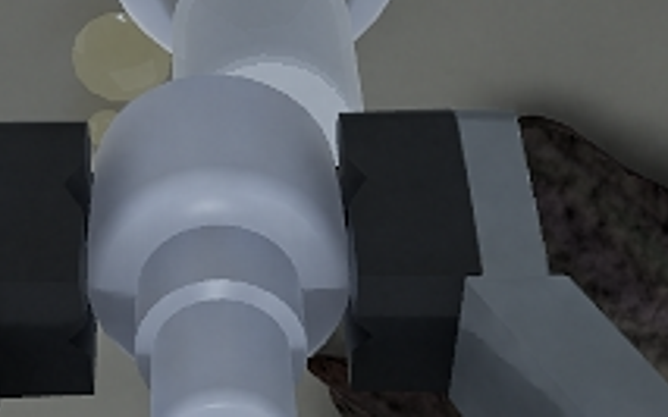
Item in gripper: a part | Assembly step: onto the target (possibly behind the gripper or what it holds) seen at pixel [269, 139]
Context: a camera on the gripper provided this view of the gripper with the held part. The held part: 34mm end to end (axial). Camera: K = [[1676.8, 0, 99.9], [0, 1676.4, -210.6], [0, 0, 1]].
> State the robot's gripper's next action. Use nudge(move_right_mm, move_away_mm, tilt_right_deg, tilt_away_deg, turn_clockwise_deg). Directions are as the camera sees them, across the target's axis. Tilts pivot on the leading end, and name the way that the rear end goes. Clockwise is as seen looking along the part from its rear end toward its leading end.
nudge(5.1, -2.9, -1, -3, 0)
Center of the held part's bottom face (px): [214, 180]
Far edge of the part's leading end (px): [219, 281]
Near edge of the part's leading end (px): [208, 73]
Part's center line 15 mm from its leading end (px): [218, 286]
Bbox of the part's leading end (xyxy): [93, 74, 335, 280]
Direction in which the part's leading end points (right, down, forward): [0.04, -0.36, 0.93]
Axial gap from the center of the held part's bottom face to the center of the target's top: 2 mm
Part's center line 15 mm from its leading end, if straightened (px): [215, 278]
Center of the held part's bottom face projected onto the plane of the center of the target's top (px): [214, 168]
